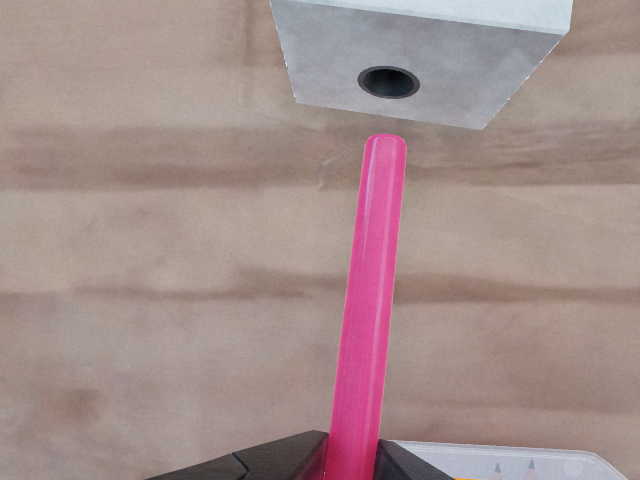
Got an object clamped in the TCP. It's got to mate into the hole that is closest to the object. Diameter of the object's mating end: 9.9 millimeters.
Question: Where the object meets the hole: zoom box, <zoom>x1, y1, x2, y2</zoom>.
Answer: <zoom>250, 0, 560, 310</zoom>
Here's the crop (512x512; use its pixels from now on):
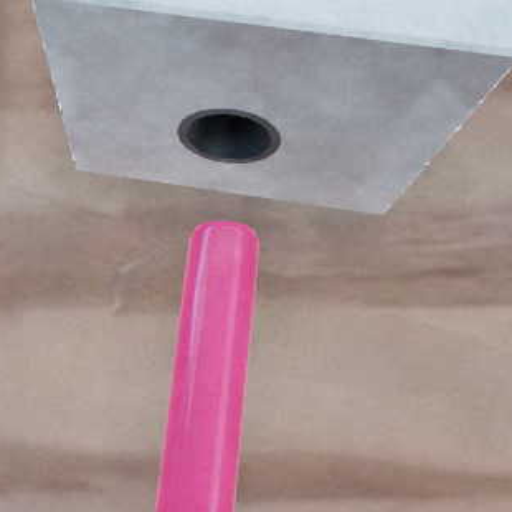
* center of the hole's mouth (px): [228, 138]
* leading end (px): [225, 231]
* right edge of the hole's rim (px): [271, 143]
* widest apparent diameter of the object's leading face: 70 px
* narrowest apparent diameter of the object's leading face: 25 px
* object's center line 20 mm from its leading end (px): [209, 374]
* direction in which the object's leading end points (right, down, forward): [0.12, -0.99, 0.10]
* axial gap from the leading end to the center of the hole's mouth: 14.1 mm
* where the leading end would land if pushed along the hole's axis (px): [241, 136]
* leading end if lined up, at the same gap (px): [211, 232]
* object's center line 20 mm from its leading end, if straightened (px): [200, 373]

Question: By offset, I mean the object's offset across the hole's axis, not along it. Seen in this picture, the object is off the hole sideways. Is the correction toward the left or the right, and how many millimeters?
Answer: Toward the left, 1.8 mm

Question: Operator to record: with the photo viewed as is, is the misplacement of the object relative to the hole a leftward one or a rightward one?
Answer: Rightward

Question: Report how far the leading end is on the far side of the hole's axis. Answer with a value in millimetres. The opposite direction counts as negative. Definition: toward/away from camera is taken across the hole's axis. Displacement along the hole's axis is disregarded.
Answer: -0.9

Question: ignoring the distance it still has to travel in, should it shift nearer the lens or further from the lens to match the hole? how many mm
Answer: further from the lens, 0.9 mm
